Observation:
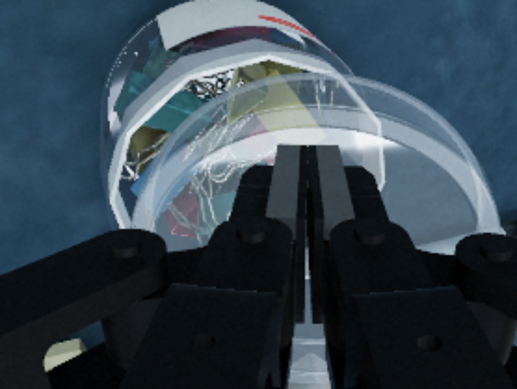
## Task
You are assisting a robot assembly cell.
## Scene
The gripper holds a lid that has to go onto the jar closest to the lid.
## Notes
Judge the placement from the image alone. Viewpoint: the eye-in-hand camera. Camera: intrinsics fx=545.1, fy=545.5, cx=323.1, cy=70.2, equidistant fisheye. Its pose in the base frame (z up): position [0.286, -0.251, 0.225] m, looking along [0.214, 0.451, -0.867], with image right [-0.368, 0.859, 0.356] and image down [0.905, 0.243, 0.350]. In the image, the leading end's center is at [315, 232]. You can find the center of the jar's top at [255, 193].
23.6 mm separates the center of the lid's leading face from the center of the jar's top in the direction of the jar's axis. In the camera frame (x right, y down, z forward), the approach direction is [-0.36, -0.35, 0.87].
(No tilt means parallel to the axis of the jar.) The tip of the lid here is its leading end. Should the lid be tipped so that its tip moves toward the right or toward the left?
Its tip should move toward the left.

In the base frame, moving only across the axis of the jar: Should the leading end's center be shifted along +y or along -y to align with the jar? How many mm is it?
-y, 11.3 mm

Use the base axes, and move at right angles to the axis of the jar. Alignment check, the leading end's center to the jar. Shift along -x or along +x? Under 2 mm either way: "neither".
+x

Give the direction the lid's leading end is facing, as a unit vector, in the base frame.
[-0.13, 0.32, -0.94]

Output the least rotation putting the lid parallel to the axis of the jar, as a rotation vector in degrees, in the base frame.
[-19, -7, 0]

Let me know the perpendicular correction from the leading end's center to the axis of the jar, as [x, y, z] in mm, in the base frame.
[3.2, -11.3, 0.0]

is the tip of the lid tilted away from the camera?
yes

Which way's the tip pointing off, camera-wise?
Away from the camera.

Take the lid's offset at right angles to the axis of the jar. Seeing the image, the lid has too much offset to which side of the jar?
The right

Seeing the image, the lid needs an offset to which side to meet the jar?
The left

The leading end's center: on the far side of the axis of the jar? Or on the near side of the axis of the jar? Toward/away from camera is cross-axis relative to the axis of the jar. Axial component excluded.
far side

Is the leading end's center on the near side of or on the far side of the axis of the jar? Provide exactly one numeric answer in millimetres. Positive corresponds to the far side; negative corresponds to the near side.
5.4
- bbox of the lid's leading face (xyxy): [146, 71, 485, 343]
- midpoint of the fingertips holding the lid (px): [307, 197]
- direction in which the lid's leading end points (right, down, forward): [-0.01, -0.36, 0.93]
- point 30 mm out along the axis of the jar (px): [283, 250]
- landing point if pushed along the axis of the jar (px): [290, 190]
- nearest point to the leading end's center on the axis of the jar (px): [277, 237]
